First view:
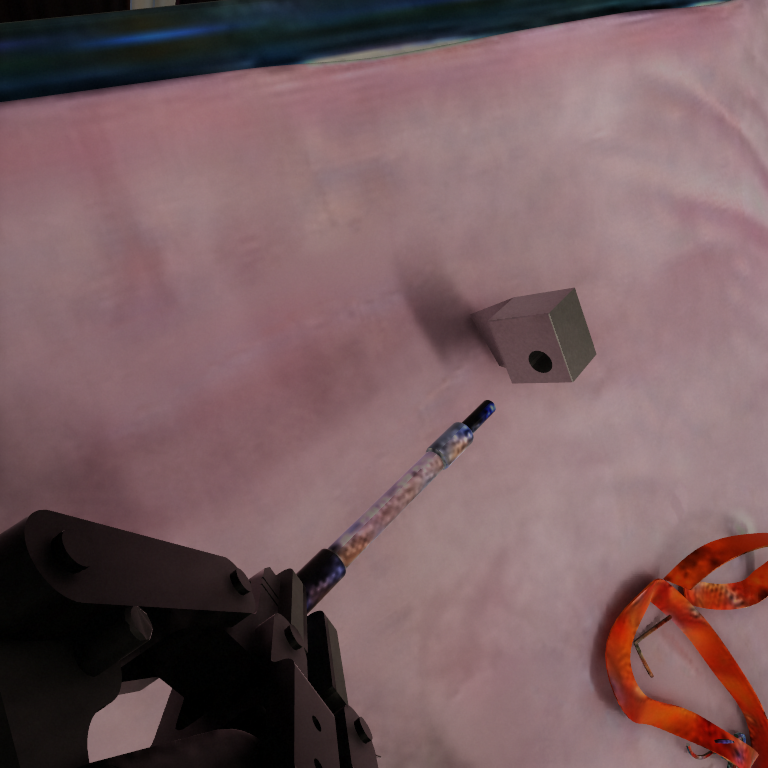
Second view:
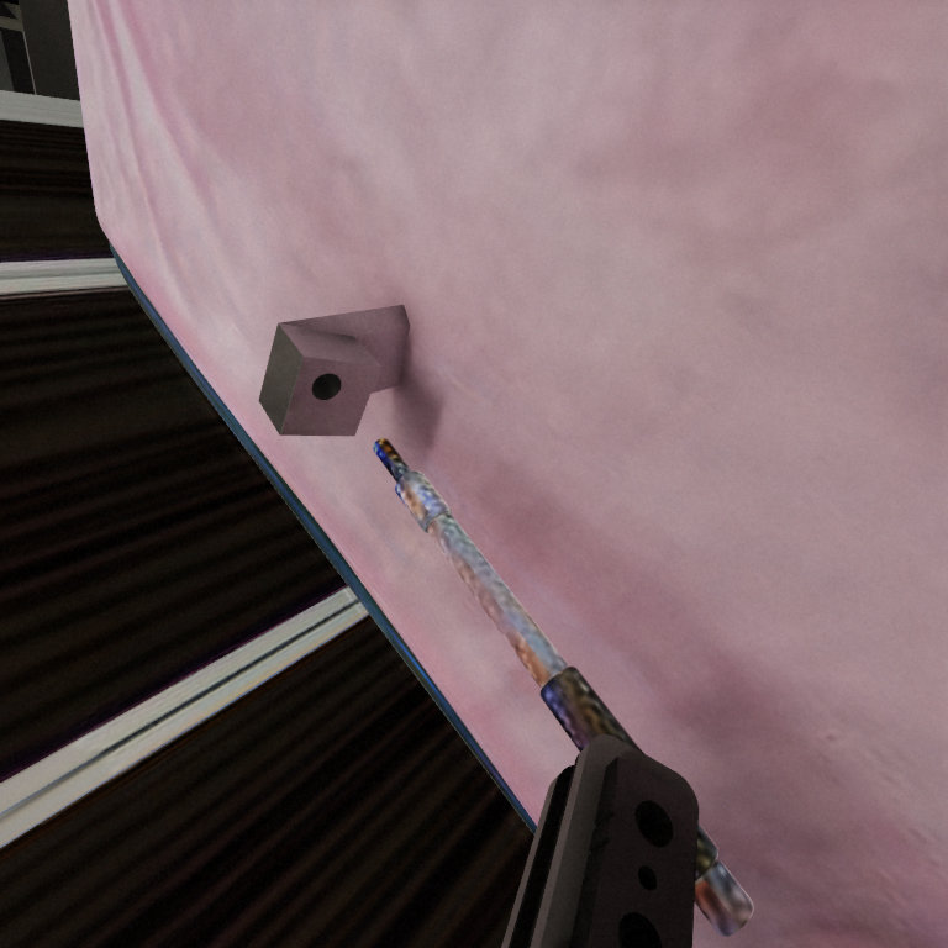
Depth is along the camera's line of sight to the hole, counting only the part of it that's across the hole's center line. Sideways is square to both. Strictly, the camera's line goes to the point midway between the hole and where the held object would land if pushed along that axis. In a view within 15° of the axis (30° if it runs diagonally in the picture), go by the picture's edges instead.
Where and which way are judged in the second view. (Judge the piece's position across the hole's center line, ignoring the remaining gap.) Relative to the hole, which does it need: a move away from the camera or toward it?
toward
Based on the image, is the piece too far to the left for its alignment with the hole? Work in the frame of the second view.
No
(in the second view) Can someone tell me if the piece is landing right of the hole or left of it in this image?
It's landing right of it.
